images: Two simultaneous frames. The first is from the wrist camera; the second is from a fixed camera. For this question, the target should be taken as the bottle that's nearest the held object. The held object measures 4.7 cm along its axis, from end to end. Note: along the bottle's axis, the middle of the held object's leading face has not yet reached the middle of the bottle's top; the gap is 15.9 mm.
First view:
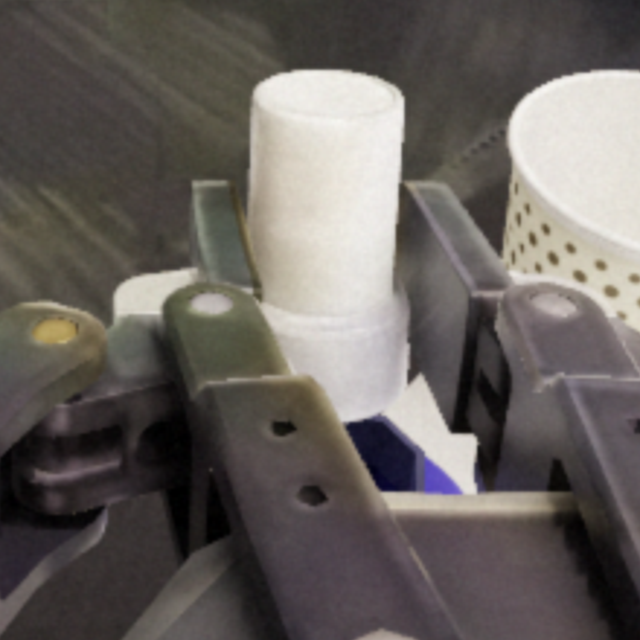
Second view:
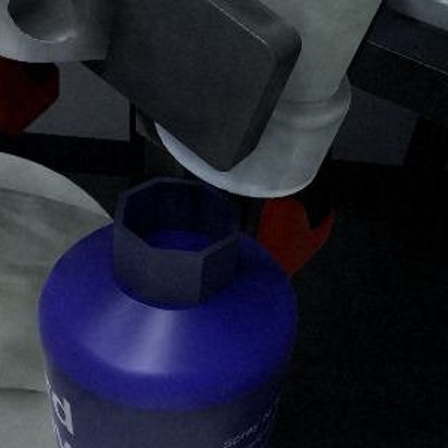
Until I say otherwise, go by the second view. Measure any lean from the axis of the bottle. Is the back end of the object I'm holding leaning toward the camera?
Yes.

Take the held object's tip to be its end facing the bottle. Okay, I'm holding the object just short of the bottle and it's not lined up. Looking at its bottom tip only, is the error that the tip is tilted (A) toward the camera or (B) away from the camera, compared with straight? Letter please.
B

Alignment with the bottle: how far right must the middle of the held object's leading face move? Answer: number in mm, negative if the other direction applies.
-9.0

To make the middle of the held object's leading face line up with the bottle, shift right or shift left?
left

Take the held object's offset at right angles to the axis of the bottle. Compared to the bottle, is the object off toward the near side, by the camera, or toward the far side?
Toward the far side, 3.2 mm.

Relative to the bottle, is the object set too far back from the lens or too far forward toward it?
Too far back from the lens, 3.2 mm.

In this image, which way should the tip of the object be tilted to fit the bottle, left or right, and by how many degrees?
Right, 11.8 degrees

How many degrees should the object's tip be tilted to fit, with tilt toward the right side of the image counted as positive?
11.8°
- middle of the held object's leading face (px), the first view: [313, 369]
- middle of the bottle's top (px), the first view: [356, 463]
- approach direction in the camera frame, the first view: [0.03, 0.80, 0.59]
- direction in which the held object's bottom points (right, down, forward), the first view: [0.02, 0.92, 0.38]
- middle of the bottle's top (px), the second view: [179, 214]
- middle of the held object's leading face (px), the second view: [239, 135]
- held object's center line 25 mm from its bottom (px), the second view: [294, 4]
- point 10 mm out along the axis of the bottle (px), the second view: [181, 168]
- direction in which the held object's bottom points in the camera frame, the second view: [-0.40, 0.57, 0.72]
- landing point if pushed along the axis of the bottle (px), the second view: [230, 209]
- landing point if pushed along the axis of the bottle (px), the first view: [305, 433]

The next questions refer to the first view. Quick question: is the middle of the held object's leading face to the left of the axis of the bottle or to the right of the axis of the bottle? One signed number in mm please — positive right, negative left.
-8.7

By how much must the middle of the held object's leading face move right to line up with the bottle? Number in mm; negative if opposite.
8.7

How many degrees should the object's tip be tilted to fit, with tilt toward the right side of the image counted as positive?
-3.4°

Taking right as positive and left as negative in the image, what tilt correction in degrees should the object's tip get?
-3.4°
